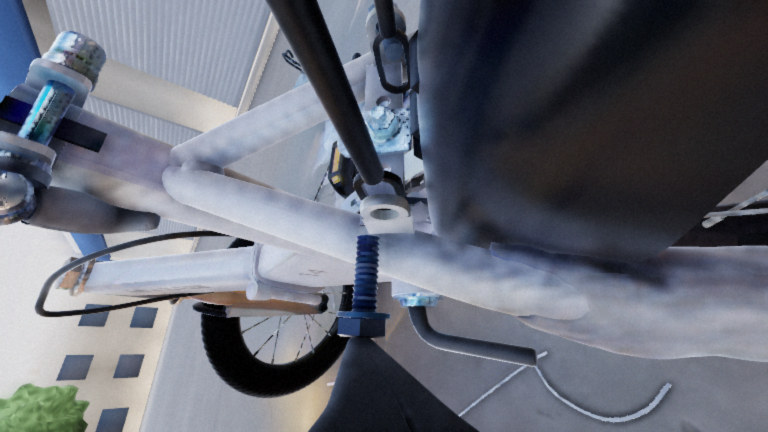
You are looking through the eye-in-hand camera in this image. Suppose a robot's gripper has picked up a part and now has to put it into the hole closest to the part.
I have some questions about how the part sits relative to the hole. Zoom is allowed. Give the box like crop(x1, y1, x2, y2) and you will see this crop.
crop(280, 140, 500, 360)
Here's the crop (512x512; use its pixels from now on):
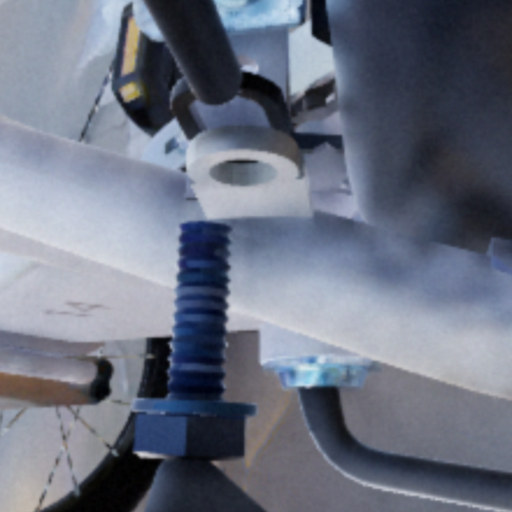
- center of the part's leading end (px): (205, 228)
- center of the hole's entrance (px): (243, 173)
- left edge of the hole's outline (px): (209, 172)
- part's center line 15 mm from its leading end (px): (196, 379)
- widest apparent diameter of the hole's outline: 67 px
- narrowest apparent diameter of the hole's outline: 27 px
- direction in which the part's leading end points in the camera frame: [0.04, -0.95, 0.32]
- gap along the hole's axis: 6.3 mm
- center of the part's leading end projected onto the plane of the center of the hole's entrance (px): (208, 172)
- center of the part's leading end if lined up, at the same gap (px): (241, 229)

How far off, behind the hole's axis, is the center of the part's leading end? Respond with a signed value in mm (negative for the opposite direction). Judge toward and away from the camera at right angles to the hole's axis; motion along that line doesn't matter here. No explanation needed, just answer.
0.1

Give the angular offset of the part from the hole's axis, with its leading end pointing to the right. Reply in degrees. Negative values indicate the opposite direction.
0.9
